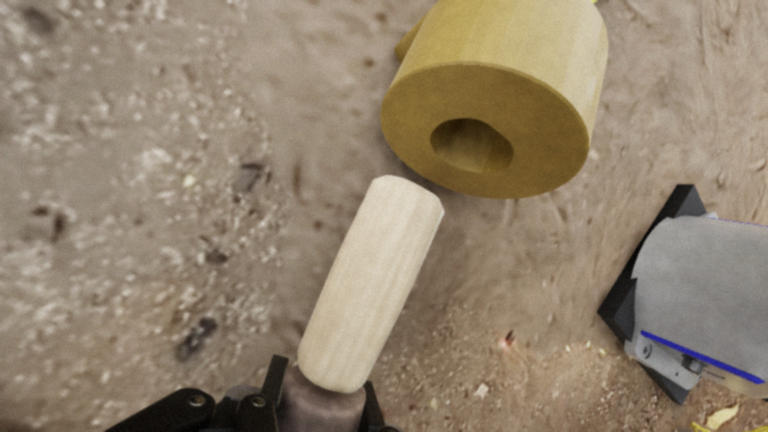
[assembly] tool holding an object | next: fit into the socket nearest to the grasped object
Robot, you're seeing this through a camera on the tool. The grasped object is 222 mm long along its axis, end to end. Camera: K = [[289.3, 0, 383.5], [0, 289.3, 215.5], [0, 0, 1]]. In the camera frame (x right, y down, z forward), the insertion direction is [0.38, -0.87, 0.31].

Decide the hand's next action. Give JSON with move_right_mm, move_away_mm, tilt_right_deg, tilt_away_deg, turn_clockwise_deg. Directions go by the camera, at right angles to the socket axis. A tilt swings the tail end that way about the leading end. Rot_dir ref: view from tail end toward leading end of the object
{"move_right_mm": 20.2, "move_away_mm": -4.3, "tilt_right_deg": 0, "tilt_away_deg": -14, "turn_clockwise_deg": 0}
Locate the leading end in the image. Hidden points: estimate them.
(409, 187)
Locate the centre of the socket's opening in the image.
(469, 148)
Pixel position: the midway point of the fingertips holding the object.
(316, 385)
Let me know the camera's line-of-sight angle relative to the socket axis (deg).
54 deg
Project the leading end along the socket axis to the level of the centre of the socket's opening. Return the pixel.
(429, 140)
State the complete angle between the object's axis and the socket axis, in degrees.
14 deg
